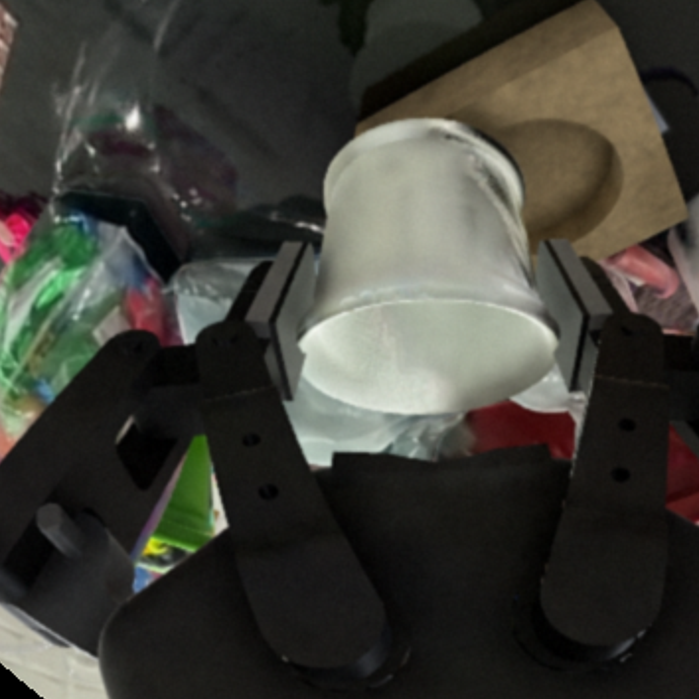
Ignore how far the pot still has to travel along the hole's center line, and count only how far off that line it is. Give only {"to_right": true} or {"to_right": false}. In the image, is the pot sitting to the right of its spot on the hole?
{"to_right": false}
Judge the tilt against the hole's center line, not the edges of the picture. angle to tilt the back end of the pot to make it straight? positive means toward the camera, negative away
+2°
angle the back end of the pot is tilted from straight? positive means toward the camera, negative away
-2°
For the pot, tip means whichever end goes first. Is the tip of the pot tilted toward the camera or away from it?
toward
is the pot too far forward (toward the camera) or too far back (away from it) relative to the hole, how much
too far forward, 14.1 mm
